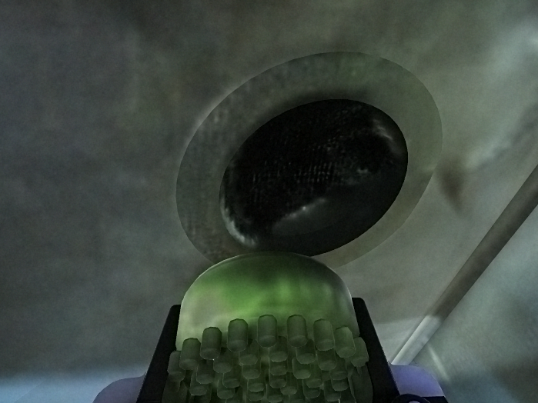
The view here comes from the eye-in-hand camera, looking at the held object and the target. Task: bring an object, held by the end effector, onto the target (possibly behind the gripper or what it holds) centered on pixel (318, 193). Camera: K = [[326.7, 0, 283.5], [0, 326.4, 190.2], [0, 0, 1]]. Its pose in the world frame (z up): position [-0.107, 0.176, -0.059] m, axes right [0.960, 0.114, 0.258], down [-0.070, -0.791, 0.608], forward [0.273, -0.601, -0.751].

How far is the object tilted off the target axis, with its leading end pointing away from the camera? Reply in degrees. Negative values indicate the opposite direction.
+4
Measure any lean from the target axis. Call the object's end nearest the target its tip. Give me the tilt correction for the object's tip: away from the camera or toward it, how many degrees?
Toward the camera, 4°
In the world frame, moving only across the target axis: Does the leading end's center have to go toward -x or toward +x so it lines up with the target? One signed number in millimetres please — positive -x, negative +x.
-27.1
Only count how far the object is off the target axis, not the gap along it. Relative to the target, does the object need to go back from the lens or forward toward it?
Forward toward the lens, 14.1 mm.
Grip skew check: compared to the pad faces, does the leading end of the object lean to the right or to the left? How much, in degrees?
Left, 1 degree
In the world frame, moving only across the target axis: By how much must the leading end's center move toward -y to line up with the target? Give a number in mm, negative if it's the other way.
-26.0
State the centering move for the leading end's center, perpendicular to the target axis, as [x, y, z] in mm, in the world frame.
[27.1, 26.0, 0.0]
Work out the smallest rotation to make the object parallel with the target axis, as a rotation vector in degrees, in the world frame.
[0, 11, 0]
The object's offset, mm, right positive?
-34.9 mm
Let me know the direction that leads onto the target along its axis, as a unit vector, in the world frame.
[0.00, 0.00, -1.00]
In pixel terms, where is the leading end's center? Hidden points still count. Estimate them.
[267, 301]
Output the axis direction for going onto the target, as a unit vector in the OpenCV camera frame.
[-0.26, -0.61, 0.75]
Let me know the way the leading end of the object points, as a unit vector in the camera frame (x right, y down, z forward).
[-0.08, -0.60, 0.79]
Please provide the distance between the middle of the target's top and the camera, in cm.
14.1 cm
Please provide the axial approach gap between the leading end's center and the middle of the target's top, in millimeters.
30.7 mm
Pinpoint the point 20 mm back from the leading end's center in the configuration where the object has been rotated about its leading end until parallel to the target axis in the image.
[280, 352]
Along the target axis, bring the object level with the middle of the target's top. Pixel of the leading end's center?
[252, 243]
